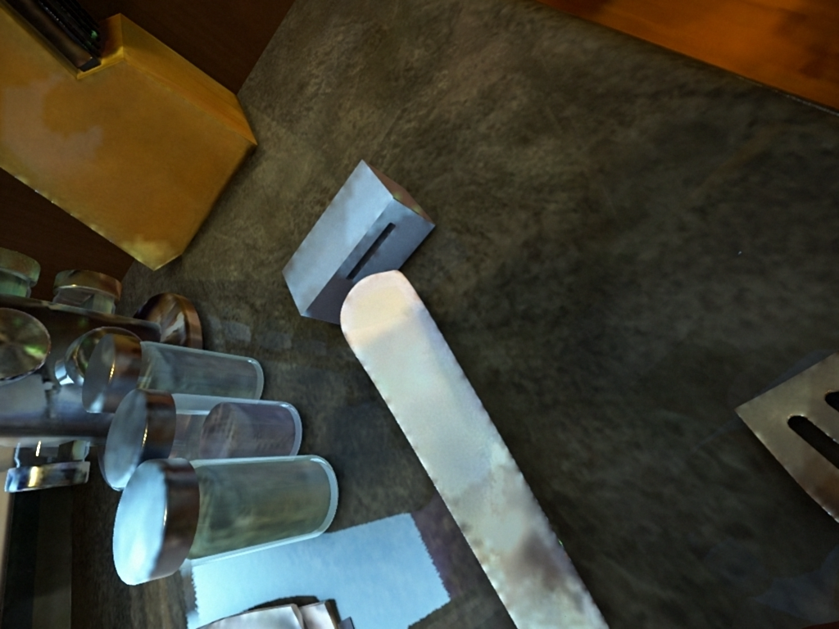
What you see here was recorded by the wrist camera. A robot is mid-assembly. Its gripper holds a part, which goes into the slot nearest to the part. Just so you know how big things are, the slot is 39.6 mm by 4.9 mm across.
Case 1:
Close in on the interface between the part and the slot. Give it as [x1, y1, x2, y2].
[170, 50, 630, 510]
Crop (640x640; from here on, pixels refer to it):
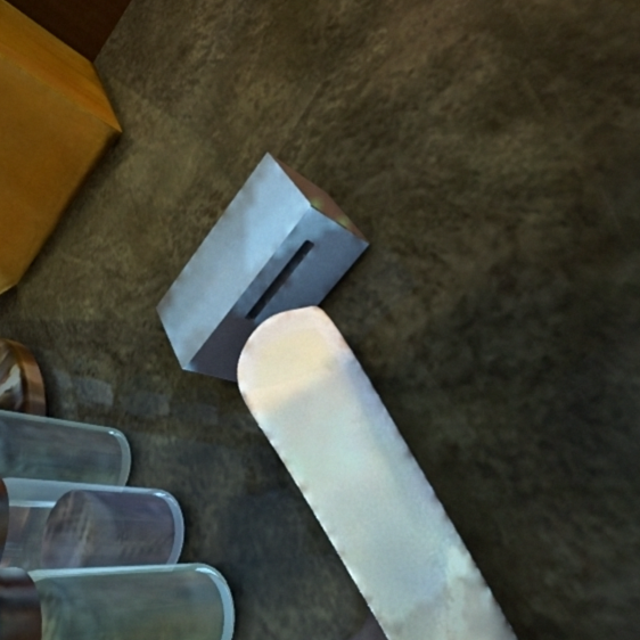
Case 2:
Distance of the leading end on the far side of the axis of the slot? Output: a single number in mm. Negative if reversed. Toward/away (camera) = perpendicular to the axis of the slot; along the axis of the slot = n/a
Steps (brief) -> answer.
Leading end at (267, 322), slot at (278, 282)
Gap along the axis ≈ 18.6 mm
Pushed straight in, it lands at (248, 290)
Its miss has a component of 9.0 px to the near side
Scale that way ≈ 1.95 px/mm
Offset = 9.0 / 1.95 = 4.6 mm
So: -4.6
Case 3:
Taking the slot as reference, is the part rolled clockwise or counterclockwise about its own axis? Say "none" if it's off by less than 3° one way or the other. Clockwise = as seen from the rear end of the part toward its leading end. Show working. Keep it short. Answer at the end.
Across its leading end, its midline runs from (252, 333) to (282, 311)
Matched to the slot, that would run from (256, 335) to (278, 308)
So it's rolled about 21° clockwise
So: clockwise
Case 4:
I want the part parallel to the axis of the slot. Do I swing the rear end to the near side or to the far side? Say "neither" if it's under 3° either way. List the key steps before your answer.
If it were straight, the part would be seen about 48° from end-on
It's seen about 47° from end-on
Its rear end leans 48 - 47 = 1° to the near side, so its leading end points to the far side
So: neither
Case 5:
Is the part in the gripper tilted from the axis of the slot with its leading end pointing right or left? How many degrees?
0°
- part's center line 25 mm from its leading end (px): (296, 370)
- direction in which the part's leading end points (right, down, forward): [-0.46, -0.68, 0.58]
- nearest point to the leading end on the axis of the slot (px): (299, 313)
